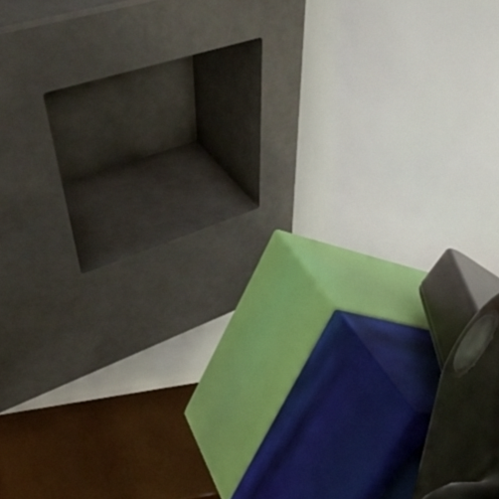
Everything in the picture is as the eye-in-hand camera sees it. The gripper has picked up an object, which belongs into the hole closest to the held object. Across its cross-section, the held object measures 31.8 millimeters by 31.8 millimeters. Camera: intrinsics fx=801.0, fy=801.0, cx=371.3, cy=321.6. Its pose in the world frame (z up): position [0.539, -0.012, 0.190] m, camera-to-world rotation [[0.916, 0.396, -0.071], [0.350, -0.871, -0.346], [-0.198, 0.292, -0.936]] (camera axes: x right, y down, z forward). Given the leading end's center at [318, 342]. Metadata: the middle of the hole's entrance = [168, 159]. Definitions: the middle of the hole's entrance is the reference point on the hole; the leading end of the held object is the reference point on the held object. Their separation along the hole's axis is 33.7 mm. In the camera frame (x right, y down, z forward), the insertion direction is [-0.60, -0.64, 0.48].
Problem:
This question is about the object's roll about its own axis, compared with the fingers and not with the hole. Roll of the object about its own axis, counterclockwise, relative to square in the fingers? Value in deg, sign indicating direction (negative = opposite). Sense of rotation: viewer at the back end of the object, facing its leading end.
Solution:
+8.2
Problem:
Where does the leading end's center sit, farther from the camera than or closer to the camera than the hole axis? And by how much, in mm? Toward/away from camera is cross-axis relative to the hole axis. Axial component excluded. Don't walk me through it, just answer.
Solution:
15 mm farther
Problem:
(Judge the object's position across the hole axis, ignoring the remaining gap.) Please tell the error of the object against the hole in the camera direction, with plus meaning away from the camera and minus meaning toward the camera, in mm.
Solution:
+15 mm
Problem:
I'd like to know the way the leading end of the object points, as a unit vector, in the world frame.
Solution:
[-0.68, 0.09, -0.73]
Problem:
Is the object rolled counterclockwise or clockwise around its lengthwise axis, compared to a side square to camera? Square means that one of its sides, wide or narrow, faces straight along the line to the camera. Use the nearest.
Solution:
counterclockwise
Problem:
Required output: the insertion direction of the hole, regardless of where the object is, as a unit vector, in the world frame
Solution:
[-0.84, 0.19, -0.52]
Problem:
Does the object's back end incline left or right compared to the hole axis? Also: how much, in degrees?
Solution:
4.5° left
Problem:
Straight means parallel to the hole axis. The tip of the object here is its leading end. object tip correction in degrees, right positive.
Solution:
-4.5
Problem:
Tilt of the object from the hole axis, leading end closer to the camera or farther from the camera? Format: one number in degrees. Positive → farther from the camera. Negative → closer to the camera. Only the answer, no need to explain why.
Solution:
+15.6
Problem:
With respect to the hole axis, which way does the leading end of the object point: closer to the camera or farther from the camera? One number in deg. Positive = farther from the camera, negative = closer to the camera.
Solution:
+15.6
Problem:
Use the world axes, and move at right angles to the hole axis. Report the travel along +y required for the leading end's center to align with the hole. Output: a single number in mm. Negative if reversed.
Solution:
+9
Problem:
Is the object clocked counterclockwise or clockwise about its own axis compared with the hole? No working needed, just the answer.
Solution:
clockwise
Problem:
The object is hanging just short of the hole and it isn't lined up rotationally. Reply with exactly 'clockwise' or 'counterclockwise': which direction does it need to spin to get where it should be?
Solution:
counterclockwise
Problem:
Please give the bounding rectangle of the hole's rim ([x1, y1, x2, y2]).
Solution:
[42, 36, 262, 274]
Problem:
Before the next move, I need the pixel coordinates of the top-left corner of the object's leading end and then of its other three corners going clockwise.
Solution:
[274, 227], [445, 276], [352, 431], [182, 412]
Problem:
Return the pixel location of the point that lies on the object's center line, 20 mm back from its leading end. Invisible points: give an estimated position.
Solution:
[377, 428]
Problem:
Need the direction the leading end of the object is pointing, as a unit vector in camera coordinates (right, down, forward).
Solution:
[-0.44, -0.56, 0.70]
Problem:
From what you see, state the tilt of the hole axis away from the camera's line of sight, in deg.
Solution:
43.7
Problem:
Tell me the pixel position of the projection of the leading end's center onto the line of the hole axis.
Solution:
[287, 295]
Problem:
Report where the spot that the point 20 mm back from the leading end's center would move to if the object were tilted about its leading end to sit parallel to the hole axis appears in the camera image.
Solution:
[399, 436]
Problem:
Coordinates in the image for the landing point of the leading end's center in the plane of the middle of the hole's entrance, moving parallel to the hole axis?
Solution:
[207, 213]
